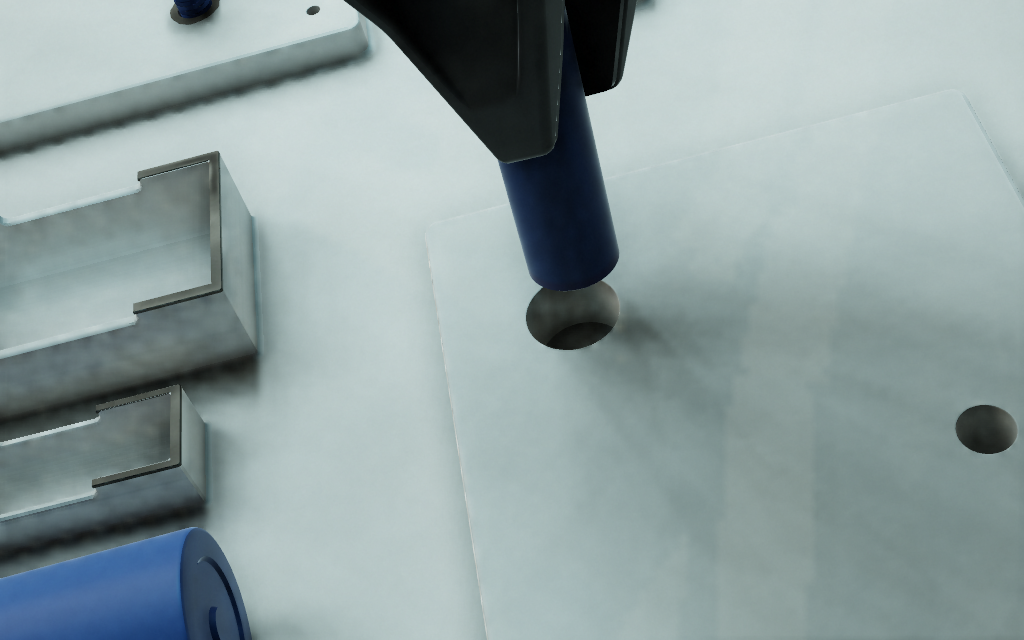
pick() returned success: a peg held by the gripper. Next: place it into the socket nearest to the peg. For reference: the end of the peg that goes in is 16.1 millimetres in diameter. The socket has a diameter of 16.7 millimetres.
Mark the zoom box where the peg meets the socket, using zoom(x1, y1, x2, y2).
zoom(430, 130, 700, 400)
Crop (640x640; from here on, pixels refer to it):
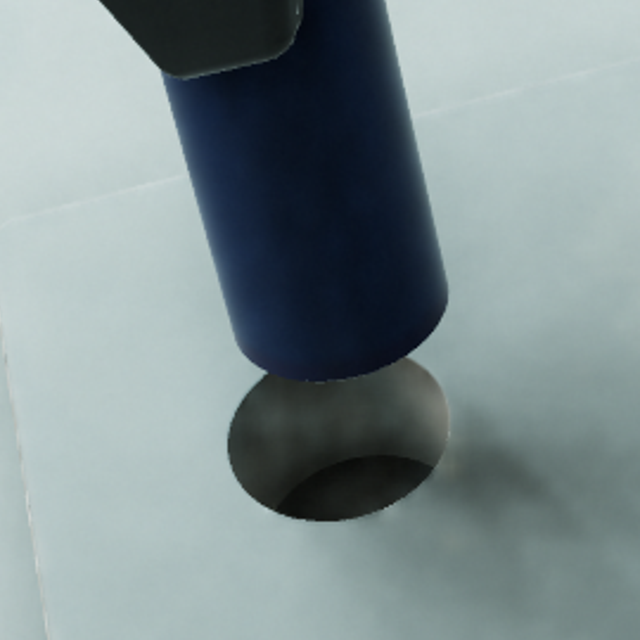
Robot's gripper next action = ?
Swing the peg's back end 9 degrees toward the viewer, pivoting on its lower end. Move the peg 2.5 mm to the left and 1.4 mm toward the viewer. Then slide it straight in.
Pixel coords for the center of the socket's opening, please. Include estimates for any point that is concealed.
(338,430)
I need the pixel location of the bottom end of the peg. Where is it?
(341,312)
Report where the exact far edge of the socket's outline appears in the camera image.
(316,349)
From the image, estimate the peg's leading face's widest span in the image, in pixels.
220 px
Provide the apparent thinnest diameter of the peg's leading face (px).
139 px
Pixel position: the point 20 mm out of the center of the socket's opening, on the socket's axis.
(289,254)
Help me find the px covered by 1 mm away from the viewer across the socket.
10.2
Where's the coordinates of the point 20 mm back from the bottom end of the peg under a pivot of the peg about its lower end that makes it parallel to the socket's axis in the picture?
(291,122)
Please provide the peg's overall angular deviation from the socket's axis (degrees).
9 degrees
